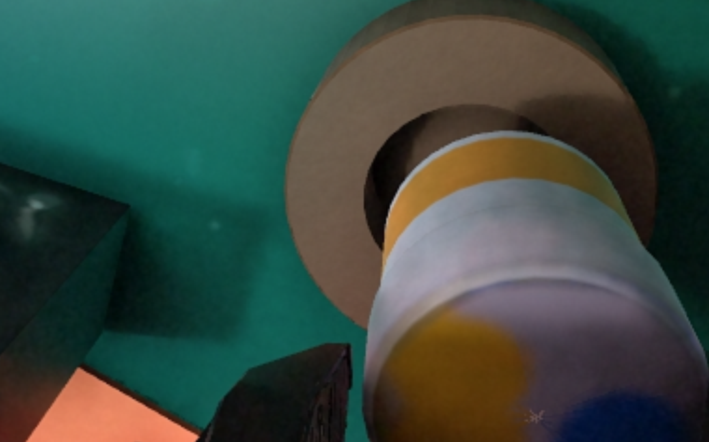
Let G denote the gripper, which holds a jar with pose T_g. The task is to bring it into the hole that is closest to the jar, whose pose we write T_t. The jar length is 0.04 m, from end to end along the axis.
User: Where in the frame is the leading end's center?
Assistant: [503, 235]

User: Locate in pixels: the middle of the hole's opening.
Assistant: [468, 202]

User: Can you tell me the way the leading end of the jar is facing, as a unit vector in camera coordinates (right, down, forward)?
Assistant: [0.06, -0.43, 0.90]

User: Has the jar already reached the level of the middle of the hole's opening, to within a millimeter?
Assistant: No

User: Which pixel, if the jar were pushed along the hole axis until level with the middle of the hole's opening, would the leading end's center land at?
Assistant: [498, 176]

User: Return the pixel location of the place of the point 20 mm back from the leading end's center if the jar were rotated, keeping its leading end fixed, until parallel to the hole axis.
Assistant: [510, 308]

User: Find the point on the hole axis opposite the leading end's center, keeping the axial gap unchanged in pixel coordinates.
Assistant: [469, 264]

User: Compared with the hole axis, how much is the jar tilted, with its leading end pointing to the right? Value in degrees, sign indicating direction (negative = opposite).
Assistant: -0.9

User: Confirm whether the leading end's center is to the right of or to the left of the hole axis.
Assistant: Right

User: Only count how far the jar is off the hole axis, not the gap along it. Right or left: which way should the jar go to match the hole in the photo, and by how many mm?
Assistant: Left, 4.8 mm

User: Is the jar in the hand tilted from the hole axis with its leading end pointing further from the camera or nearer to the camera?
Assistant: Nearer

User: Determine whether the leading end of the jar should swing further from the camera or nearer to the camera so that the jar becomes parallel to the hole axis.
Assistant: Further

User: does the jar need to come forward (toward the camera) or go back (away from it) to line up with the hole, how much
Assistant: back, 4.0 mm

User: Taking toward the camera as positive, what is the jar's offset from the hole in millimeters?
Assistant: 4.0 mm
